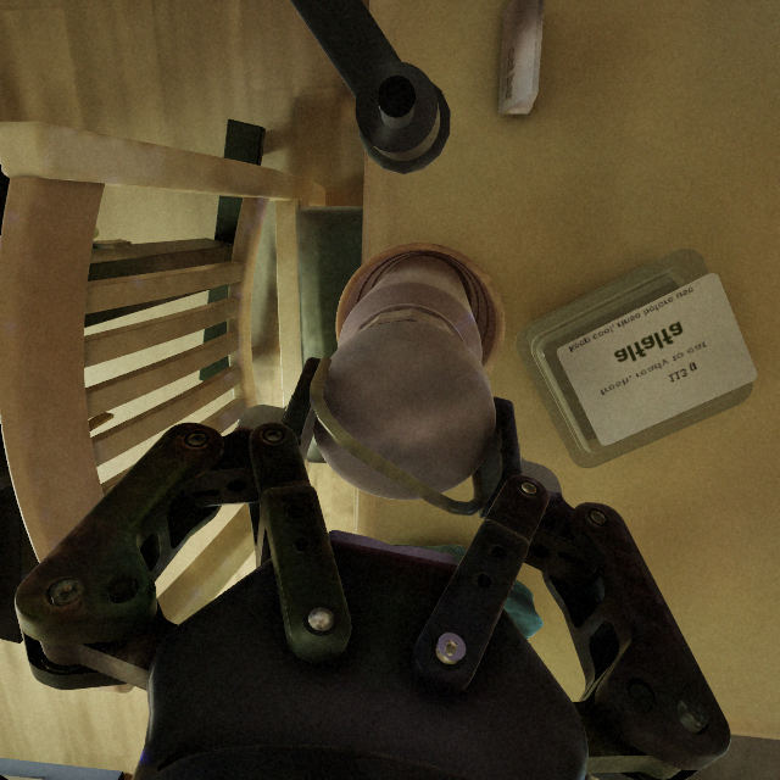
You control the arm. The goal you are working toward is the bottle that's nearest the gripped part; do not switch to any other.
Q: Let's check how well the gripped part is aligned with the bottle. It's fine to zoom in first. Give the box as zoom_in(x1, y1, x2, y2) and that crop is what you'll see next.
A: zoom_in(270, 250, 530, 510)
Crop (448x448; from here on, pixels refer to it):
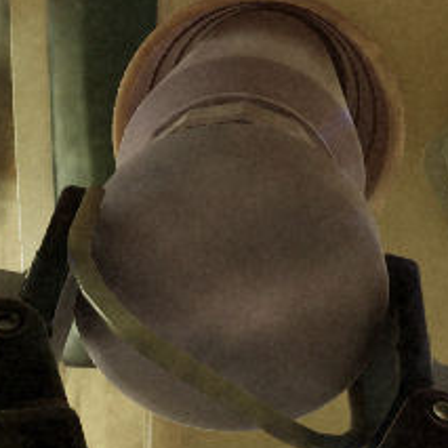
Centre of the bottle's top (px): (229, 223)
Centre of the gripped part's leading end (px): (231, 261)
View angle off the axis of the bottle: 16°
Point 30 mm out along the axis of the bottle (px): (220, 262)
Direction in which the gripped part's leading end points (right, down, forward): [0.06, -0.45, 0.89]
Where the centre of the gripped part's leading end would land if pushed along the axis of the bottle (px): (240, 213)

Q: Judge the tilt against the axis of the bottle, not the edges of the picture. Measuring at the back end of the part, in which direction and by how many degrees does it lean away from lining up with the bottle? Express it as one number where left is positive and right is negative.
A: -3°

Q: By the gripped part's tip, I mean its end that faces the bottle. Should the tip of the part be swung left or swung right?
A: It should be swung right.

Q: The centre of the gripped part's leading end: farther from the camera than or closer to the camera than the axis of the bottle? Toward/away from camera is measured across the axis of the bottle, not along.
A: Closer

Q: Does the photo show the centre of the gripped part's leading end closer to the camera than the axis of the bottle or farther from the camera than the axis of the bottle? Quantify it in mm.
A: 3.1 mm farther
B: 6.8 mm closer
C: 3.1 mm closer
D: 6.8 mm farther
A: C

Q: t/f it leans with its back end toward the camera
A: false

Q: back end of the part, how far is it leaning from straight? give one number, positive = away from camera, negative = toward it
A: +9°
